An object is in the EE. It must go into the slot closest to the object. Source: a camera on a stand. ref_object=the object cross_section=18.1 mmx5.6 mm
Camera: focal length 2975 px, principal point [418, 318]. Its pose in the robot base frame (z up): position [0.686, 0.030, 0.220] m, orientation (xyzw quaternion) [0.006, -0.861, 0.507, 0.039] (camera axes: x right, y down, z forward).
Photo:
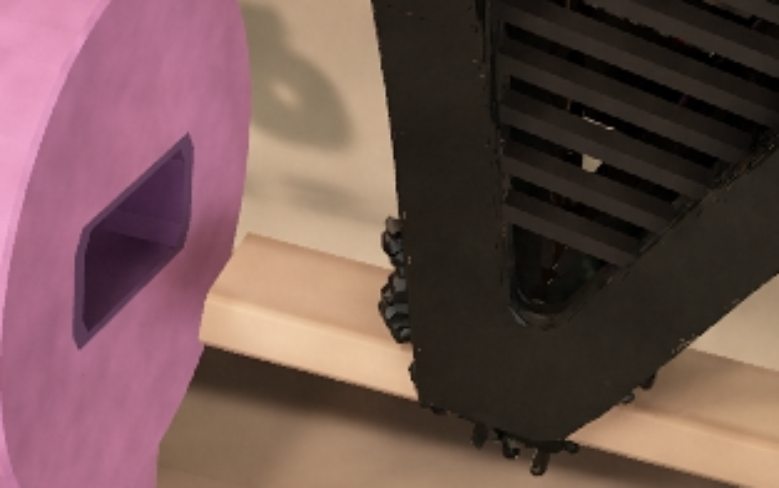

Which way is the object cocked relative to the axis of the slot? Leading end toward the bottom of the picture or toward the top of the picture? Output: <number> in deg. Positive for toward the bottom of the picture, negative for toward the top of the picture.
-1
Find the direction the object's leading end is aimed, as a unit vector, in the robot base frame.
[0.97, -0.23, 0.11]
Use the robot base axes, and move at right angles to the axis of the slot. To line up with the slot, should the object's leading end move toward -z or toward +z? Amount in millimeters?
0.4 mm +z
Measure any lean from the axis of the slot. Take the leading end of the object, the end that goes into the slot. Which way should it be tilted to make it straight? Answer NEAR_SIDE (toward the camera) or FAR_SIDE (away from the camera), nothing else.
FAR_SIDE
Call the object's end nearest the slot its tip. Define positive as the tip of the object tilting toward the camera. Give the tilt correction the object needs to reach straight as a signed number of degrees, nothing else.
-11
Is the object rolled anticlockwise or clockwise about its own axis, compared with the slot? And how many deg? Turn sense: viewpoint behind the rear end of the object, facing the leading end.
5 degrees clockwise
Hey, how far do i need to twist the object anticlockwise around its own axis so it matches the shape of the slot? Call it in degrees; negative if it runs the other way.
5
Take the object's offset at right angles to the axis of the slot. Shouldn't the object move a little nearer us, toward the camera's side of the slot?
No
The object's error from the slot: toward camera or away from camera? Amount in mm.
Toward camera, 3.5 mm.
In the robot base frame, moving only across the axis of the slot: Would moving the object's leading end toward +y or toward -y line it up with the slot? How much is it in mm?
4.0 mm -y
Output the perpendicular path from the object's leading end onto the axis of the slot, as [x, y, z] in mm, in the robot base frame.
[-1.6, -4.0, 0.4]
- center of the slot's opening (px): [135, 238]
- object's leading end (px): [224, 286]
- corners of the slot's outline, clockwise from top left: [85, 235], [185, 143], [181, 241], [82, 338]
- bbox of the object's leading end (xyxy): [199, 231, 247, 343]
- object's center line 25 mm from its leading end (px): [466, 350]
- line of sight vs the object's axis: 81 degrees
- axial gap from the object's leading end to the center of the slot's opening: 11.7 mm
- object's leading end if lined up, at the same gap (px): [241, 264]
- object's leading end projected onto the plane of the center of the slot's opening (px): [117, 260]
